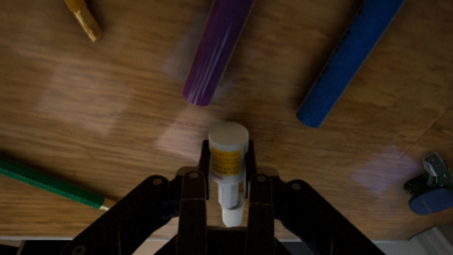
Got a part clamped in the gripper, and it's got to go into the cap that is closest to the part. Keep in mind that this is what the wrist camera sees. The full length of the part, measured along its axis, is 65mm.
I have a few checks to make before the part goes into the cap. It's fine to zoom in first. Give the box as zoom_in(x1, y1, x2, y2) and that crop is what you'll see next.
zoom_in(170, 140, 280, 250)
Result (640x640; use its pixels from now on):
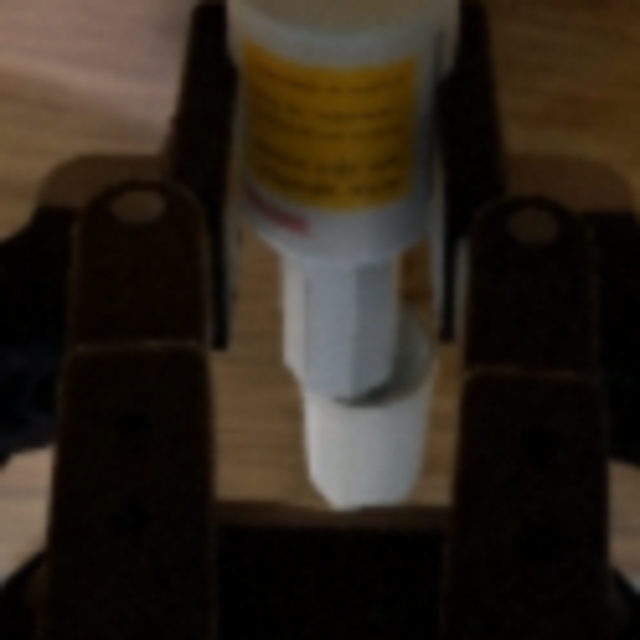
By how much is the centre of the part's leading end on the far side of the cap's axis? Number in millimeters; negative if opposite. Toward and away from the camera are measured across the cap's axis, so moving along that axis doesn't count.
-7.0
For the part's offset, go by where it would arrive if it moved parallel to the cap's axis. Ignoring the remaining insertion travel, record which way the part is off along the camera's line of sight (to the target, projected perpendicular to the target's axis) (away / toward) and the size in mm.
Toward, 7.0 mm
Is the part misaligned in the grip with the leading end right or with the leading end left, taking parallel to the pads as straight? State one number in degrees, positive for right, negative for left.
0
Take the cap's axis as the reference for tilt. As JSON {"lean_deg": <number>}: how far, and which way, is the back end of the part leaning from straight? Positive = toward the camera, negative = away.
{"lean_deg": -5}
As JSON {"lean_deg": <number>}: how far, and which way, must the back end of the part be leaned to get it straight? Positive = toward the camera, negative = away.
{"lean_deg": 5}
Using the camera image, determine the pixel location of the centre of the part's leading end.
(341, 353)
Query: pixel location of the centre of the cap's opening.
(367, 346)
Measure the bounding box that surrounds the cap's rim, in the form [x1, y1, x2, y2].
[307, 297, 426, 398]
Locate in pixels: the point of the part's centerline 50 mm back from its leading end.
(342, 61)
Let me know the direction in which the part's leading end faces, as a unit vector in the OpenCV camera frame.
[0.00, 0.81, 0.58]
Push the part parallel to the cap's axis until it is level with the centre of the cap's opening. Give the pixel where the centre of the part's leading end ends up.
(340, 390)
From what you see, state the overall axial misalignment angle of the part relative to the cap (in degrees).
5 degrees
